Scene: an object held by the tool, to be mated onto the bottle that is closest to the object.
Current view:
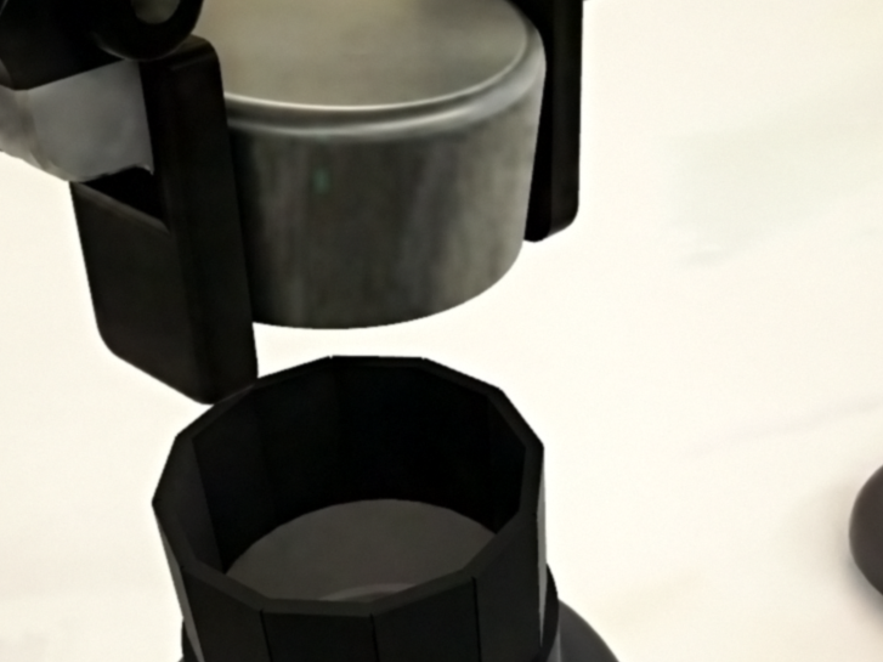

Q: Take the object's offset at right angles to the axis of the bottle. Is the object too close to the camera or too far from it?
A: Too far
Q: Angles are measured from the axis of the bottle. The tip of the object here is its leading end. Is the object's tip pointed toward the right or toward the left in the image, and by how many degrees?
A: Toward the left, 9°
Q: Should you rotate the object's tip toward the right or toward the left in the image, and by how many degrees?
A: Toward the right, 9°
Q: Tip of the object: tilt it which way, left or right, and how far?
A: 9° to the right
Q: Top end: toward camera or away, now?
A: away
